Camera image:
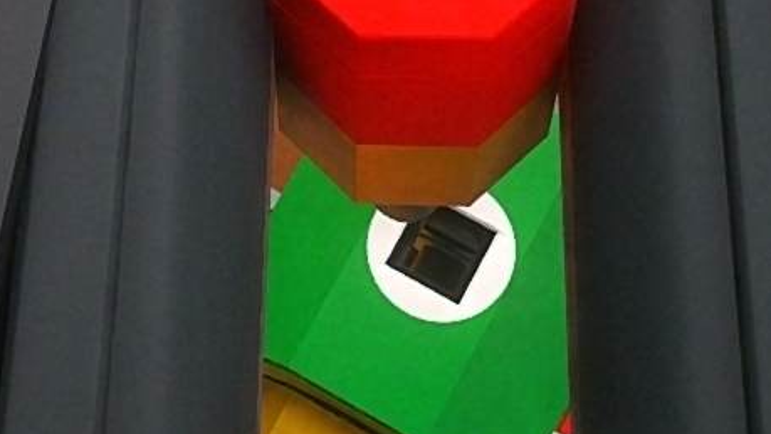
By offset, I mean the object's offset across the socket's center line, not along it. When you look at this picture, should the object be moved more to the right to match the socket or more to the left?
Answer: right
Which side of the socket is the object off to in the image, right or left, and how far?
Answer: Left, 4.3 mm
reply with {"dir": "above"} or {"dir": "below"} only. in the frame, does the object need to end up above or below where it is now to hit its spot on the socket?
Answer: {"dir": "above"}
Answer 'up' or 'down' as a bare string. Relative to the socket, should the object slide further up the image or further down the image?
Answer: up
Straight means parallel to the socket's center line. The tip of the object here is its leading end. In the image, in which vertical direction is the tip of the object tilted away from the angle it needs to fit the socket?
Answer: Down
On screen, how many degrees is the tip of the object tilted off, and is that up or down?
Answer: 11°, down
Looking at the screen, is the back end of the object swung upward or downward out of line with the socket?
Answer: upward
